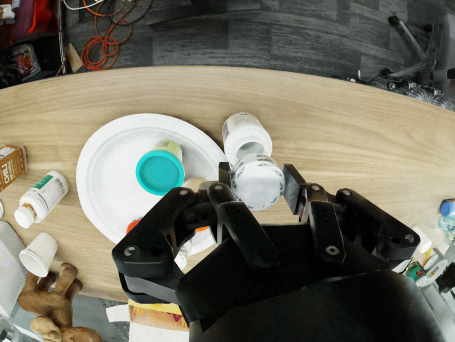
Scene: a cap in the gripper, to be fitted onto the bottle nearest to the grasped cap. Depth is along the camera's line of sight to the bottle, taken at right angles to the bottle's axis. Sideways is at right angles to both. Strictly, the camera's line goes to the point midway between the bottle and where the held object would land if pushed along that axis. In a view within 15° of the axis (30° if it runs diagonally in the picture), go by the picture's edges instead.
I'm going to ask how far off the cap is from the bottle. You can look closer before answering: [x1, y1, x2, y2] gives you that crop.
[210, 120, 310, 220]
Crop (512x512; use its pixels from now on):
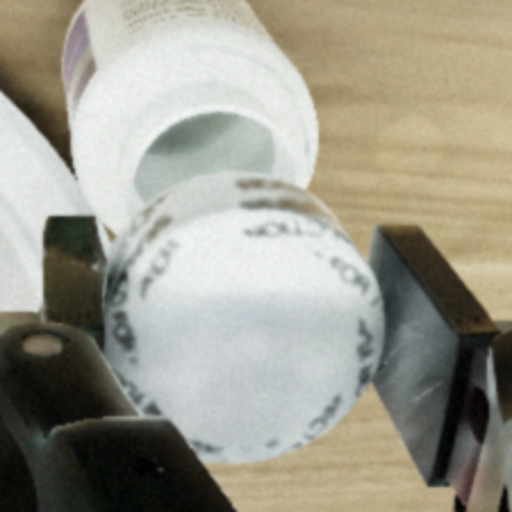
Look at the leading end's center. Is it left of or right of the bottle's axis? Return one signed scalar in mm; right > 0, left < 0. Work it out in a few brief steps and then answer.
Leading end at (226, 289), bottle at (215, 191)
Gap along the axis ≈ 30.4 mm
Pushed straight on, it lands at (198, 206)
Its miss has a component of 21.1 px left
Scale that way ≈ 5.91 px/mm
Offset = 21.1 / 5.91 = 3.6 mm
Answer: -3.6
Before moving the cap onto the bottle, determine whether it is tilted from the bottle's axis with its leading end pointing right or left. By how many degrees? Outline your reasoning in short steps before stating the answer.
Leading end at (226, 289)
10 mm back along its center line: (238, 320)
If it were straight, that would be at (237, 321)
The difference has a component of 0.7 px right
At about 7.17 px/mm, that's 0.7 / 7.17 = 0.1 mm
Its rear end leans asin(0.1 / 10) = 1° that way, so its leading end points left
Answer: 1° left
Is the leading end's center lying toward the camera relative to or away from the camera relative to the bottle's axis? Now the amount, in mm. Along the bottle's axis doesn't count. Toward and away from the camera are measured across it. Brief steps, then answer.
Leading end at (226, 289), bottle at (215, 191)
Gap along the axis ≈ 30.4 mm
Pushed straight on, it lands at (198, 206)
Its miss has a component of 8.8 px away from the camera
Scale that way ≈ 5.38 px/mm
Offset = 8.8 / 5.38 = 1.6 mm
Answer: 1.6 mm away
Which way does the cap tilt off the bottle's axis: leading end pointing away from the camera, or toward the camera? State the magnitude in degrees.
2° away
